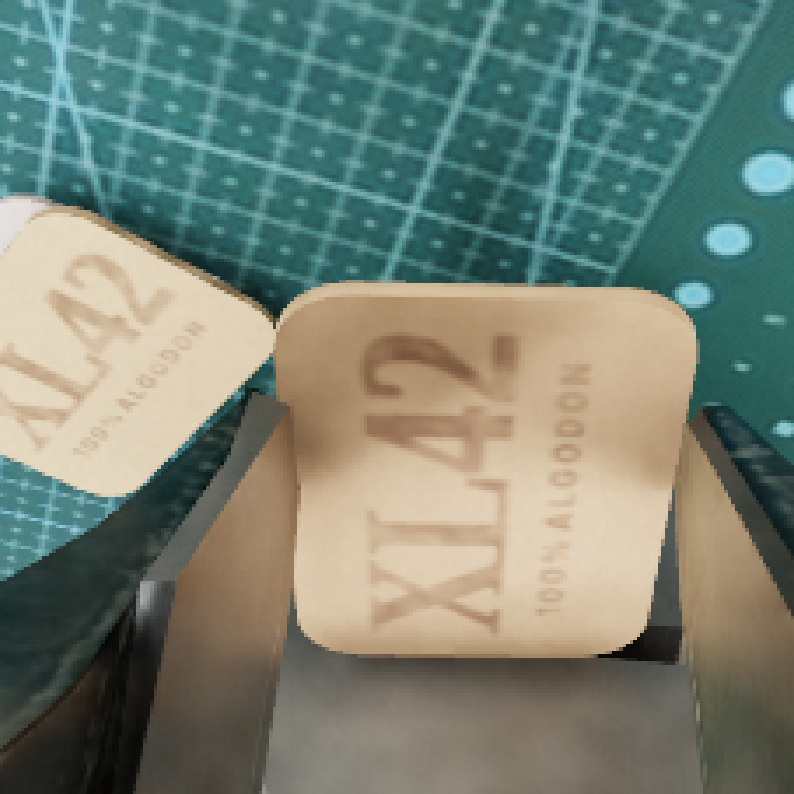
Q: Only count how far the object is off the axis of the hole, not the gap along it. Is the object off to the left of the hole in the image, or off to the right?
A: It's off to the left.
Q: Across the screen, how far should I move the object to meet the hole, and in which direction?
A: 4.0 mm to the right
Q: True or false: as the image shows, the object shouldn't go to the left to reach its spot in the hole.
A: True
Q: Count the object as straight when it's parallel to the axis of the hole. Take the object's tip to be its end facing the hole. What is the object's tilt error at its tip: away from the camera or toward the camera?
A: The tip is off by 2° toward the camera.
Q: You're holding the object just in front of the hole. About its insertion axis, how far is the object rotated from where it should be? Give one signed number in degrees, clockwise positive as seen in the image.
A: -5°
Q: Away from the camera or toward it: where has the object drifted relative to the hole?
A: Toward it
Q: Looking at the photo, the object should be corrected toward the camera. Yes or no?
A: No
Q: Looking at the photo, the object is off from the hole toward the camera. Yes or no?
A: Yes
